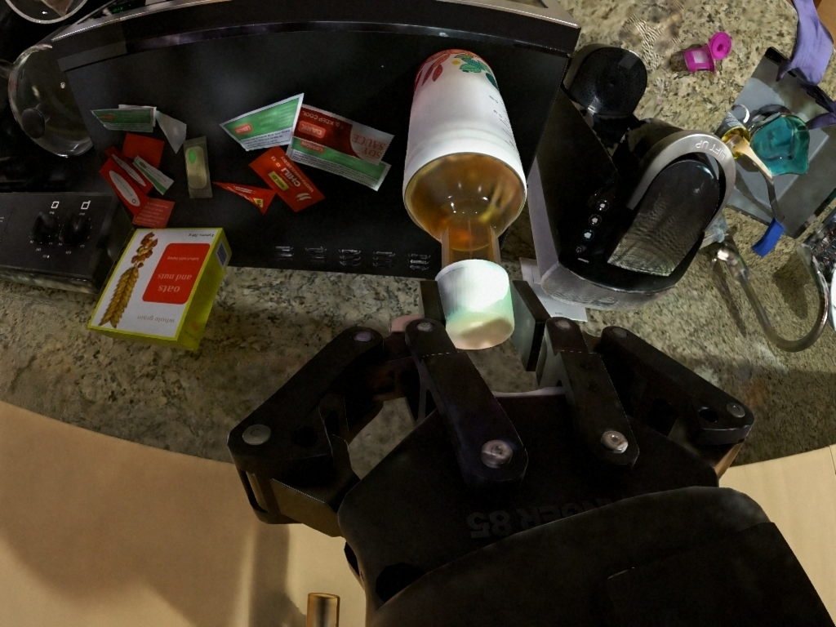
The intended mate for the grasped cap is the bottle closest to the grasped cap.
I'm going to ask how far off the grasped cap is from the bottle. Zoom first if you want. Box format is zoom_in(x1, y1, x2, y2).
zoom_in(400, 200, 540, 340)
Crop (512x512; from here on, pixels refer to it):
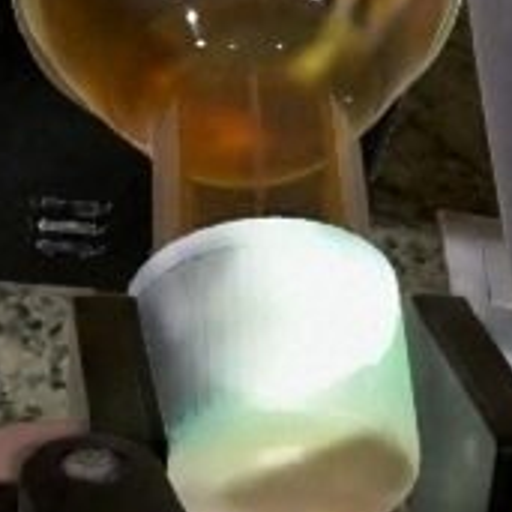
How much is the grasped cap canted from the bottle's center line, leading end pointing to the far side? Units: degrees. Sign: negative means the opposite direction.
-0.8
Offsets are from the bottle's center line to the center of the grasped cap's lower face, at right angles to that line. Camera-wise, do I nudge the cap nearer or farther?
farther
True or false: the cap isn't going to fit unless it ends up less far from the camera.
False
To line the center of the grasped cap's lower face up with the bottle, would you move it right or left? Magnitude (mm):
0.5 mm right
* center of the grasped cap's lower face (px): (261, 302)
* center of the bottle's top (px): (264, 272)
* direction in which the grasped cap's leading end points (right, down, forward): [0.02, -0.84, 0.54]
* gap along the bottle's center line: 7.8 mm
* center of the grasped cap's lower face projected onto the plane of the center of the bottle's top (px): (257, 250)
